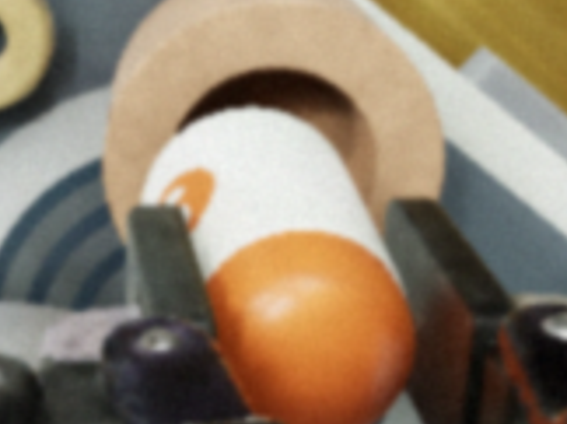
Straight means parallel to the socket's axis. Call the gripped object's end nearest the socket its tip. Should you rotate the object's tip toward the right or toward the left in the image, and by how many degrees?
Toward the right, 4°
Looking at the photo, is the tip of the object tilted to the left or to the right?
To the left.
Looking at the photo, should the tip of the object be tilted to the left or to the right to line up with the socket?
To the right.
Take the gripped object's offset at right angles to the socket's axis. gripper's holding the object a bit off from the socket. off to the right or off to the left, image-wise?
to the left
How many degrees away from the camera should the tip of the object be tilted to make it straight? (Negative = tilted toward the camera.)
3°
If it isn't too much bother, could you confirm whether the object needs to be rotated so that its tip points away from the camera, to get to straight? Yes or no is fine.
Yes
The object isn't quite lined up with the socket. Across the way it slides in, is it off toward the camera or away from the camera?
away
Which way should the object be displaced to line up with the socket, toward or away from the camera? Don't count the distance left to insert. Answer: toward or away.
toward
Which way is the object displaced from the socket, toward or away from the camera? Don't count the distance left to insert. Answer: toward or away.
away
